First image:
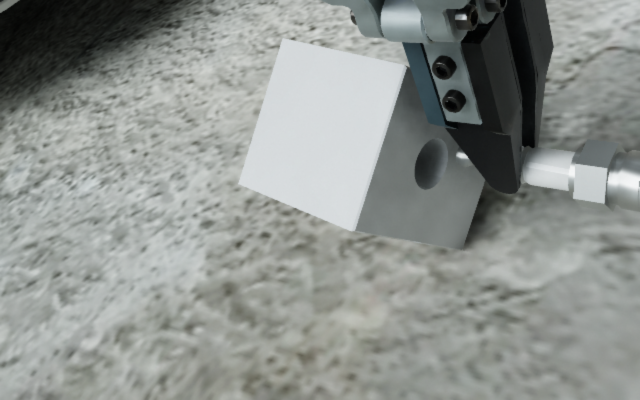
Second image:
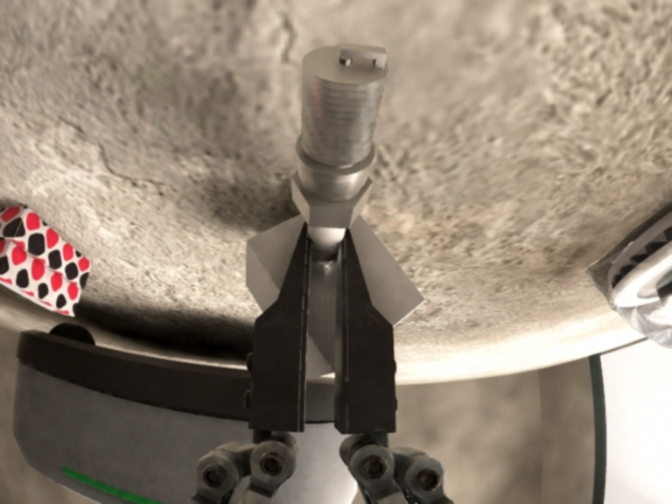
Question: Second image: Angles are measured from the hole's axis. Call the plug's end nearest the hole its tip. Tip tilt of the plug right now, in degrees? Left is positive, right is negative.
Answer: -10.7°

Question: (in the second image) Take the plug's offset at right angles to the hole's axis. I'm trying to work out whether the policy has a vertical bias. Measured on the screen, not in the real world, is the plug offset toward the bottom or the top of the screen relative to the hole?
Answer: Top

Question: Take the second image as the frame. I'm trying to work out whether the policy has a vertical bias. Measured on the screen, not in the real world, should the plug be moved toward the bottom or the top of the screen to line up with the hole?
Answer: Bottom

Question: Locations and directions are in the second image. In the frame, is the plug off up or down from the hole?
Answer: up

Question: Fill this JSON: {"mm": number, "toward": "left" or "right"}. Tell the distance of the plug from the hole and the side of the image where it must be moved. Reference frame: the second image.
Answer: {"mm": 9, "toward": "right"}
